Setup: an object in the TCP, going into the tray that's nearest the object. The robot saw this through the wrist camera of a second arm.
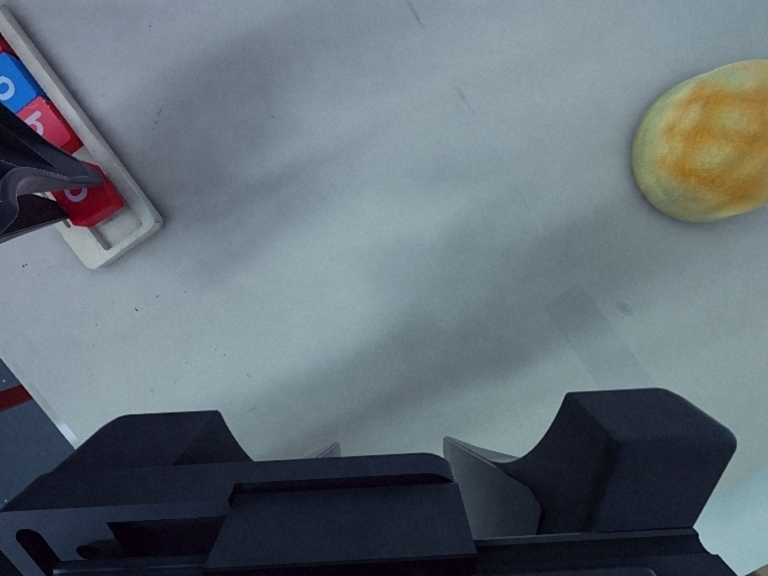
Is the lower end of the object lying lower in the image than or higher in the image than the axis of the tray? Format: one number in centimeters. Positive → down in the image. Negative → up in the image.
0.1

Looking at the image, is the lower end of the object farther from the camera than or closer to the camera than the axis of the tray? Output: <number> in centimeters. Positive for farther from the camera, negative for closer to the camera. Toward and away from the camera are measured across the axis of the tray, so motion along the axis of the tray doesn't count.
-0.1

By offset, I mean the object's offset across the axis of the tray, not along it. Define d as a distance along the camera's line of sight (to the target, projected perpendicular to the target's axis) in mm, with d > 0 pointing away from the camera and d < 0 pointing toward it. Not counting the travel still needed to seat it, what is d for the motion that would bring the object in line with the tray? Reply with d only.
1

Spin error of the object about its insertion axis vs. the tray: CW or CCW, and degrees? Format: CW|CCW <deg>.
CW 3.4

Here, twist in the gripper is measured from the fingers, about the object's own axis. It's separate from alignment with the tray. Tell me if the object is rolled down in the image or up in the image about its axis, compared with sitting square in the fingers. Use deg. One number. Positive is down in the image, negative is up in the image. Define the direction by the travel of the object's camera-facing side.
10.5

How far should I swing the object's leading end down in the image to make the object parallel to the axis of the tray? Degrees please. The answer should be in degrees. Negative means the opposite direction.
0.1

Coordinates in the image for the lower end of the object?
(93, 196)

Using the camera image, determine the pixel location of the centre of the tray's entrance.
(92, 195)

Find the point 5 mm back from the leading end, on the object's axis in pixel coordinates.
(85, 195)

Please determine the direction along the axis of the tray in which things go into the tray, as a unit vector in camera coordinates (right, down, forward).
[0.00, -0.11, 0.99]

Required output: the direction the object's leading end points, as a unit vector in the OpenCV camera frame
[0.00, -0.11, 0.99]

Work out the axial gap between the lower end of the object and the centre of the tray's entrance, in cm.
0.1 cm

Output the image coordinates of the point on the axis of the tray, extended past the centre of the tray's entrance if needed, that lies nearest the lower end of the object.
(91, 195)

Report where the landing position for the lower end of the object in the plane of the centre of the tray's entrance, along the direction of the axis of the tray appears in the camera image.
(94, 197)

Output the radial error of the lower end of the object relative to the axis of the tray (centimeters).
0.2 cm
